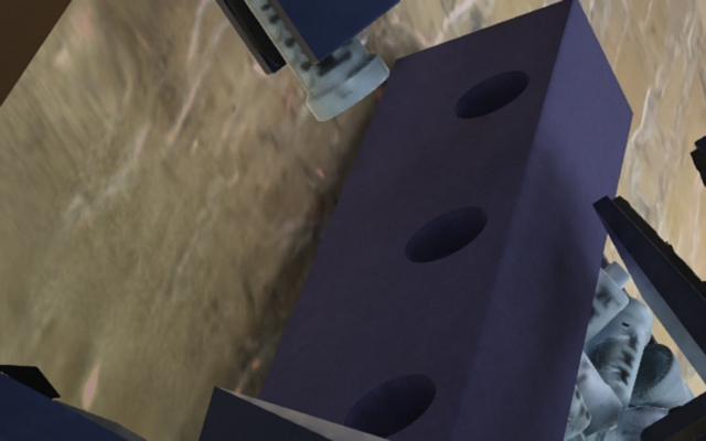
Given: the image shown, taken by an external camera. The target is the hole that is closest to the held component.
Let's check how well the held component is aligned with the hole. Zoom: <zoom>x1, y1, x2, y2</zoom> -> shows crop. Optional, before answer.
<zoom>210, 30, 500, 320</zoom>
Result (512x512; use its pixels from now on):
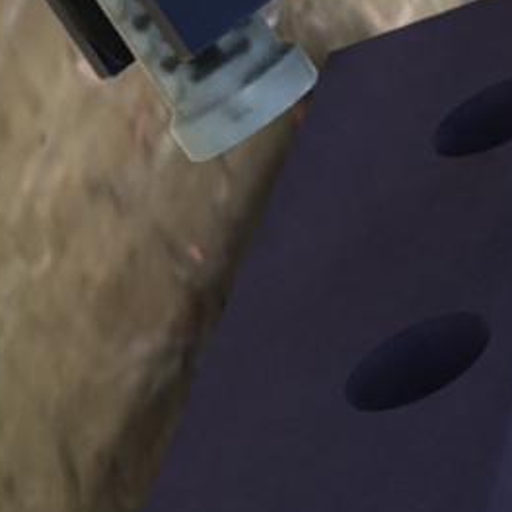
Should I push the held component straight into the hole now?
Not yet. Tilt the held component's tail end 6° to the right and 13° toward the viewer, pivoting on its leading end. Shift the held component 2.9 mm to the right and 7.1 mm toward the viewer. Then push it straight in.
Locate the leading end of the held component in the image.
(256, 119)
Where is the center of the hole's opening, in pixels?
(417, 361)
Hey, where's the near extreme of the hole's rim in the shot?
(434, 392)
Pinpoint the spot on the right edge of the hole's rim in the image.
(489, 321)
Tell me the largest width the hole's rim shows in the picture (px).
163
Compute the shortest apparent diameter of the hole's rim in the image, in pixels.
70
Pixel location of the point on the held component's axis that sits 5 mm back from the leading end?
(231, 83)
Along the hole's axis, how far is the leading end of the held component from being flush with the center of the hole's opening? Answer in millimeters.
33.1 mm
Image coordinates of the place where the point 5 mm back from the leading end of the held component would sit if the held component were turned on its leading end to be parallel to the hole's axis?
(236, 82)
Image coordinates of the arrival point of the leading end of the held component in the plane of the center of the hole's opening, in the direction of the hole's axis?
(382, 350)
